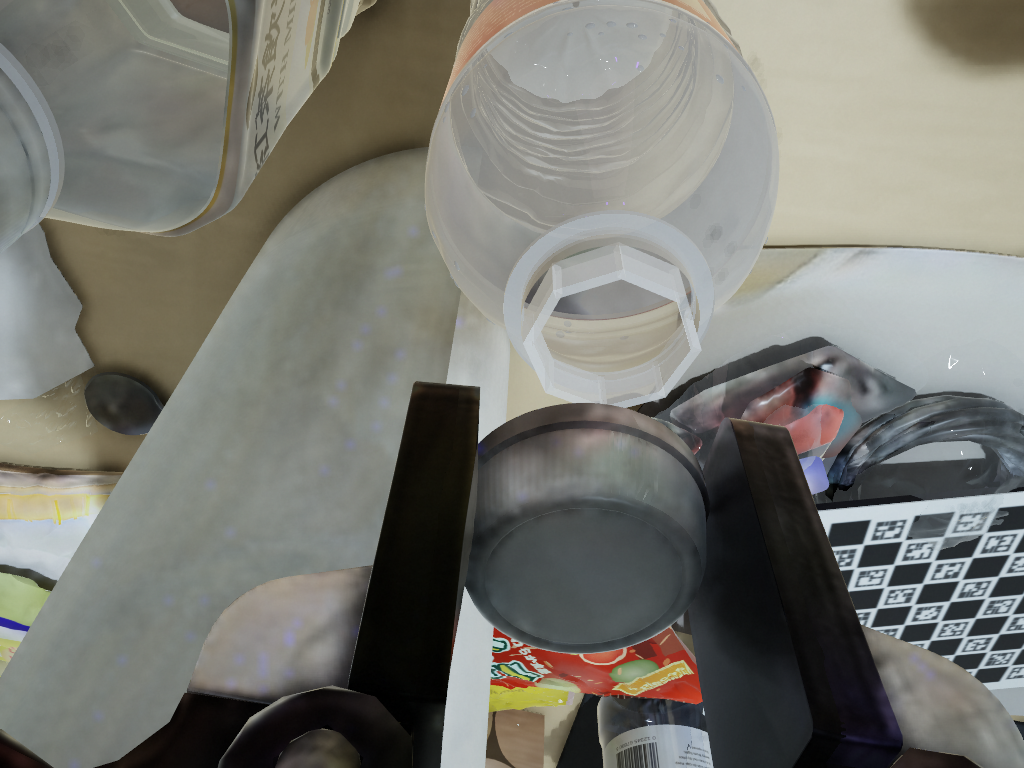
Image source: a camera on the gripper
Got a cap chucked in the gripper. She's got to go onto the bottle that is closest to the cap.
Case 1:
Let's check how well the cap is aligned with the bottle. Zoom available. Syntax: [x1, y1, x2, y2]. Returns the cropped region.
[270, 70, 850, 650]
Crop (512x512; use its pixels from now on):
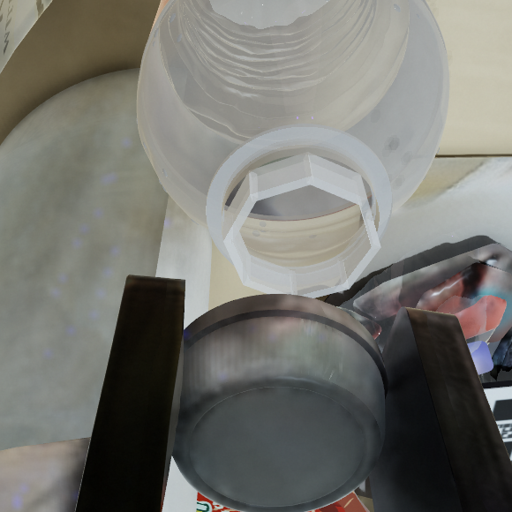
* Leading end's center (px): (272, 384)
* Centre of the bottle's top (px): (301, 244)
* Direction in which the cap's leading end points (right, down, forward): [0.03, -0.58, 0.82]
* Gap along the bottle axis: 25 mm
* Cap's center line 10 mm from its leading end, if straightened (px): (275, 446)
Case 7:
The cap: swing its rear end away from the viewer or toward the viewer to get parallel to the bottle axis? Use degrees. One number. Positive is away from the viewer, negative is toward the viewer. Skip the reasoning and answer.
4
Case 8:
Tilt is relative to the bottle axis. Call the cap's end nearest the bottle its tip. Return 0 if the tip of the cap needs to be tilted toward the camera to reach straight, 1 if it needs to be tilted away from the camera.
0
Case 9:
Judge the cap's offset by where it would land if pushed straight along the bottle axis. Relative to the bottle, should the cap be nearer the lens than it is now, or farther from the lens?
Nearer
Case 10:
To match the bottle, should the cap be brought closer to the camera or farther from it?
Closer
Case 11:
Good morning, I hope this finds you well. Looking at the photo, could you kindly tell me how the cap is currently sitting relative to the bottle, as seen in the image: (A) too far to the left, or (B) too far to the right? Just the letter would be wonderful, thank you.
A
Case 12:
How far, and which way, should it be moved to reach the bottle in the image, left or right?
6 mm right
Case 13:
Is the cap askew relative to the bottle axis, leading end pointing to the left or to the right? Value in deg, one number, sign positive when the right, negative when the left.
-1
